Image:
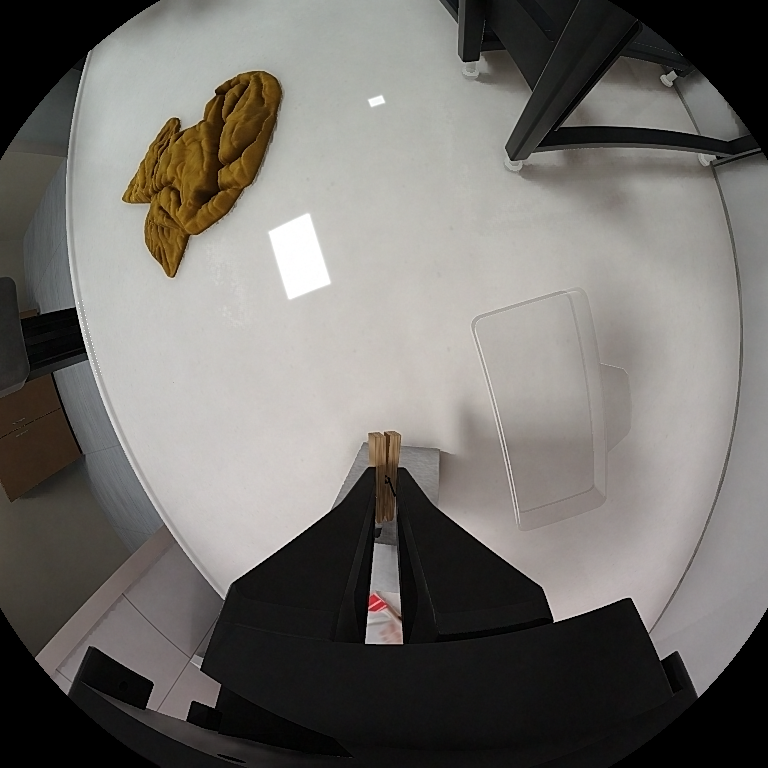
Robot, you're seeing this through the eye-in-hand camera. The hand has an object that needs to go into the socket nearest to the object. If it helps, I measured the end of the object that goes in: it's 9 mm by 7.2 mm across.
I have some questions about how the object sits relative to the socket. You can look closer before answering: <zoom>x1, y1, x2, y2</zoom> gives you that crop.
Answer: <zoom>310, 430, 450, 570</zoom>
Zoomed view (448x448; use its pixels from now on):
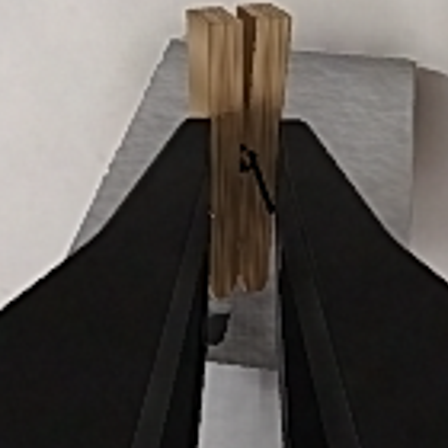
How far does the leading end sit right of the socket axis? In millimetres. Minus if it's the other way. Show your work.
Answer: Leading end at (229, 283), socket at (190, 319)
Gap along the axis ≈ 6.6 mm
Pushed straight in, it lands at (229, 319)
Its miss has a component of 38.7 px right
Scale that way ≈ 7.65 px/mm
Offset = 38.7 / 7.65 = 5.1 mm
Final answer: 5.1
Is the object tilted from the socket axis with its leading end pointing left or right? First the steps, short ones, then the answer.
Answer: Leading end at (229, 283)
30 mm back along its center line: (238, 65)
If it were straight, that would be at (232, 87)
The difference has a component of 7.0 px right
At about 8.73 px/mm, that's 7.0 / 8.73 = 0.8 mm
Its tail end leans asin(0.8 / 30) = 2° that way, so its leading end points left
Final answer: Left
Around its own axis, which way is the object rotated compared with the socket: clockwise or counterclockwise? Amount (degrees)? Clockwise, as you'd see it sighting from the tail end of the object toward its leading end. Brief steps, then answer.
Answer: Across its leading end, its midline runs from (200, 289) to (258, 278)
Matched to the socket, that would run from (198, 280) to (260, 287)
So it's rolled about 32° counterclockwise
Final answer: Counterclockwise, 32°
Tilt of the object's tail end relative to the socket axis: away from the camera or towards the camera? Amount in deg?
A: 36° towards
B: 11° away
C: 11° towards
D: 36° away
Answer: B
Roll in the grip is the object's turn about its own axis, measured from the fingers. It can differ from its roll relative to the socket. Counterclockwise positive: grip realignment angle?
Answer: -23°
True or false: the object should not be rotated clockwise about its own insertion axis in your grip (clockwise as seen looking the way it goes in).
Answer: False
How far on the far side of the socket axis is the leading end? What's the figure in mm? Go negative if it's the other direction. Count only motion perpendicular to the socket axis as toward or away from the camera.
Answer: 0.1
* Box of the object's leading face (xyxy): [191, 266, 268, 301]
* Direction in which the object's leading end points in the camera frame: [-0.04, 0.99, 0.11]
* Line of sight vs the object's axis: 59°
